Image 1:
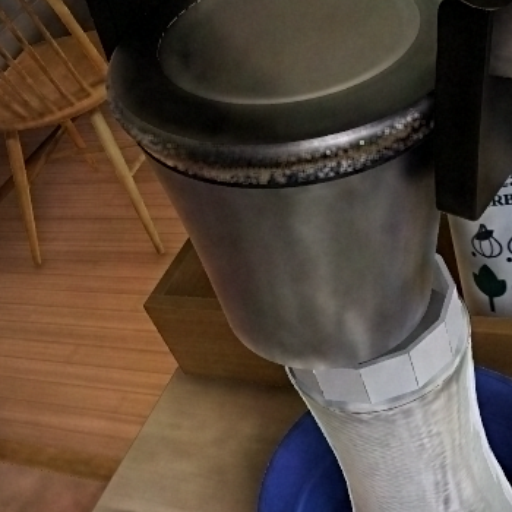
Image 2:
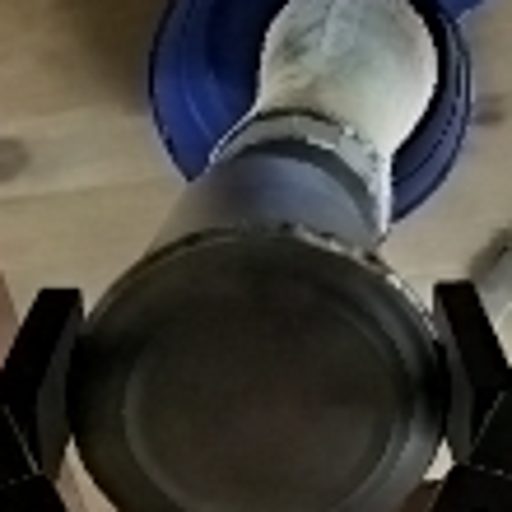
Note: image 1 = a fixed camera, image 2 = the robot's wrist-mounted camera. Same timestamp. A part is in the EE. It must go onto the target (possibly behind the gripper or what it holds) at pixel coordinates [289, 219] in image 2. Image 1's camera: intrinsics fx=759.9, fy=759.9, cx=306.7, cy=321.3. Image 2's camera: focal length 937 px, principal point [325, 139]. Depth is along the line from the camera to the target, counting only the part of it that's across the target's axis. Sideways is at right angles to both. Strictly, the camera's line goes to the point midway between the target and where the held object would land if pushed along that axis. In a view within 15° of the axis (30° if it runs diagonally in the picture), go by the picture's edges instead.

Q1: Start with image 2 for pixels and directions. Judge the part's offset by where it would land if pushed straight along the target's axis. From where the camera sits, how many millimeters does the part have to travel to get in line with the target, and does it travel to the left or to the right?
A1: 2 mm, to the right
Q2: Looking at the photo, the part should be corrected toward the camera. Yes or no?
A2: Yes
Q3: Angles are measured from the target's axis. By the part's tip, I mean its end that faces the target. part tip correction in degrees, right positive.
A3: 9
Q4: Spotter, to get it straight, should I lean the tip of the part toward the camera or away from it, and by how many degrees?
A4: Toward the camera, 5°
